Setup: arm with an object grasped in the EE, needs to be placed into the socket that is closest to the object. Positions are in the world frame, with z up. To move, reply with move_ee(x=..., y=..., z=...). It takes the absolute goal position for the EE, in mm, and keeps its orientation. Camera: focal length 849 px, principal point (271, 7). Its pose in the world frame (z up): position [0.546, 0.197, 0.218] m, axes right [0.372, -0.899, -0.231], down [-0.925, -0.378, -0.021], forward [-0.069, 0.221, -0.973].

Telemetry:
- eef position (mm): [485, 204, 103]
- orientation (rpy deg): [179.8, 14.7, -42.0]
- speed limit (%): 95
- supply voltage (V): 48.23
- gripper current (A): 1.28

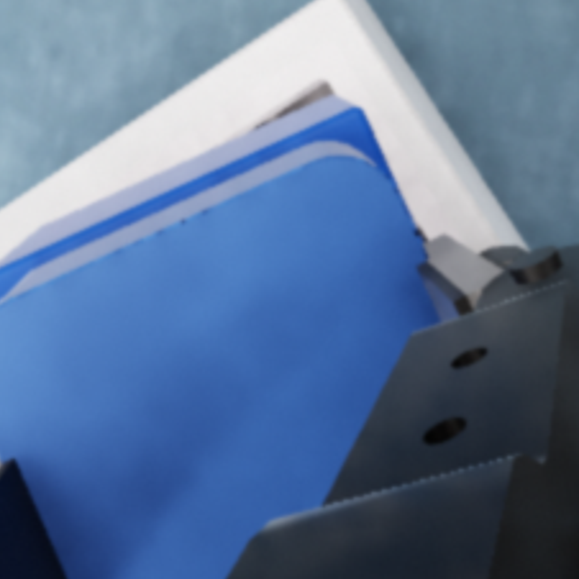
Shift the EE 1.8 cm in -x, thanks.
move_ee(x=467, y=204, z=103)
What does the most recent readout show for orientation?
[179.8, 14.7, -42.0]
